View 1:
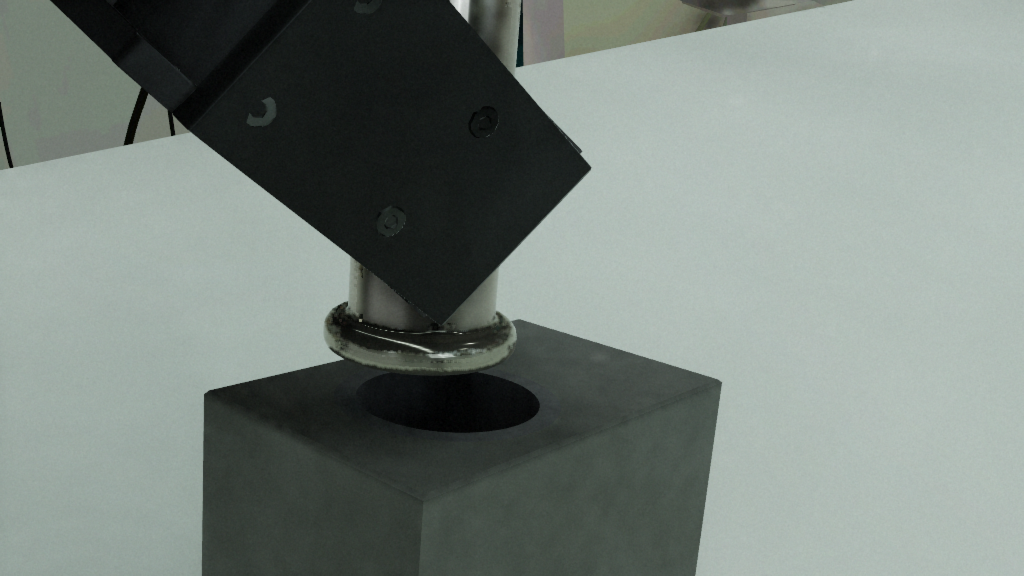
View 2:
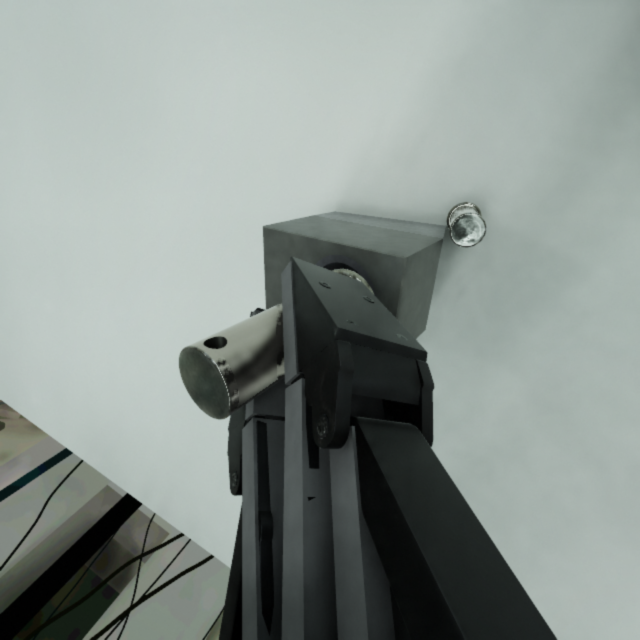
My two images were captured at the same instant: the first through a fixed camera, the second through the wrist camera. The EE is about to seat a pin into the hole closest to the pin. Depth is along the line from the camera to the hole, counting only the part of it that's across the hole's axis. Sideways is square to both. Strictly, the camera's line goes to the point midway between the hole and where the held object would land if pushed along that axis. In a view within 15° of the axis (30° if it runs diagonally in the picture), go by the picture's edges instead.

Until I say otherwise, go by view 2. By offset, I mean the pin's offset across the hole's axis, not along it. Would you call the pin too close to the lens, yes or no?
Yes
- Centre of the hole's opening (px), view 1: (448, 397)
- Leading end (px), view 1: (419, 348)
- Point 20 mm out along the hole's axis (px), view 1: (457, 265)
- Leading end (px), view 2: (347, 301)
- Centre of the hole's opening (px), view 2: (340, 294)
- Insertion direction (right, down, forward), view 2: [0.59, -0.34, 0.73]
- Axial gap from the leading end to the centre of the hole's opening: 10.2 mm
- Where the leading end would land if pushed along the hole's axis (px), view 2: (361, 293)
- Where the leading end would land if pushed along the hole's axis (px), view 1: (415, 418)
